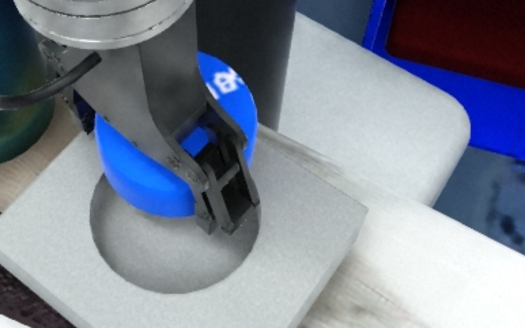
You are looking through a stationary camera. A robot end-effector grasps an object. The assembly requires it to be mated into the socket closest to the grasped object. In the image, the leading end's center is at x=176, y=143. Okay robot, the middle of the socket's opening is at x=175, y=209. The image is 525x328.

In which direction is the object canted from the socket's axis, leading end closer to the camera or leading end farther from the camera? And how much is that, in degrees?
Farther, 4°
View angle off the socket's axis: 24°
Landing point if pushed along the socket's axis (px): x=176, y=147
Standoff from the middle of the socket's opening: 3.6 mm
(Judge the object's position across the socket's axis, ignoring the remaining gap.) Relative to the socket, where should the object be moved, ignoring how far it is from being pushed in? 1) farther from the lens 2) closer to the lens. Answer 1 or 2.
2
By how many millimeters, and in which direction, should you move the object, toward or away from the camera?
32.2 mm toward the camera
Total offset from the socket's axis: 32.4 mm
